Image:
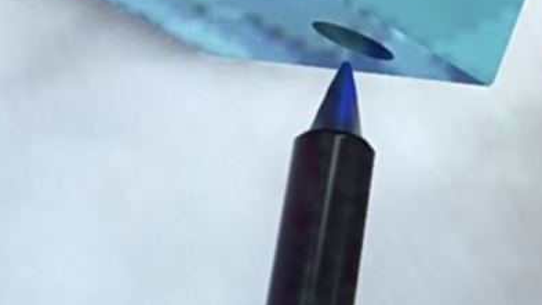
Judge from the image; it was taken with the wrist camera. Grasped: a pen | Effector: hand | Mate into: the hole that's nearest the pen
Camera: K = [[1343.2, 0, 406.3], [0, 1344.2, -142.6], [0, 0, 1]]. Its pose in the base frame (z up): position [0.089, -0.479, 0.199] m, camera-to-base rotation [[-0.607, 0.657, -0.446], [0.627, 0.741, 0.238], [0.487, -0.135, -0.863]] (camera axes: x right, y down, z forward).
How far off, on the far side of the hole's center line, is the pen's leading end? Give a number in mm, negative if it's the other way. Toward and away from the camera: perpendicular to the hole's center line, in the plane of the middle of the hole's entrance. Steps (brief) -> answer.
Leading end at (346, 62), hole at (352, 41)
Gap along the axis ≈ 1.8 mm
Pushed straight in, it lands at (352, 49)
Its miss has a component of 8.0 px farther from the camera
Scale that way ≈ 1.72 px/mm
Offset = 8.0 / 1.72 = 4.7 mm
Final answer: 4.7
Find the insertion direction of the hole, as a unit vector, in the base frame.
[-0.95, -0.33, 0.00]
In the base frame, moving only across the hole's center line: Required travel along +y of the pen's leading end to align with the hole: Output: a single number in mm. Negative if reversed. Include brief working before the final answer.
Move right ≈ -0.3 mm, along [-0.30, 0.86, 0.41]
Move farther from the camera ≈ -4.7 mm, along [-0.13, 0.39, -0.91]
y: -0.3 × 0.86 + -4.7 × 0.39 = -2.1 mm
Final answer: -2.1
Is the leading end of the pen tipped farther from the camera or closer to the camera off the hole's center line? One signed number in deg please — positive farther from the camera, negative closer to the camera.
10
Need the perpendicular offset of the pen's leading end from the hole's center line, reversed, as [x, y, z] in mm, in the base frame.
[0.7, -2.1, 4.1]
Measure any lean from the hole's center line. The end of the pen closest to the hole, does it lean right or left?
It leans left.
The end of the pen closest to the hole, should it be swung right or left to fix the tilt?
It should be swung right.
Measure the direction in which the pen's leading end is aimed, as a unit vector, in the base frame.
[-0.86, -0.45, -0.24]
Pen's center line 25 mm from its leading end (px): (315, 269)
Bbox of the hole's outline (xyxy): [312, 21, 394, 60]
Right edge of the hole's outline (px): (394, 58)
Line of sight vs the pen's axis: 70 degrees
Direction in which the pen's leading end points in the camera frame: [0.12, -0.86, 0.49]
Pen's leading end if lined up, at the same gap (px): (347, 54)
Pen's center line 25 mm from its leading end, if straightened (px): (263, 260)
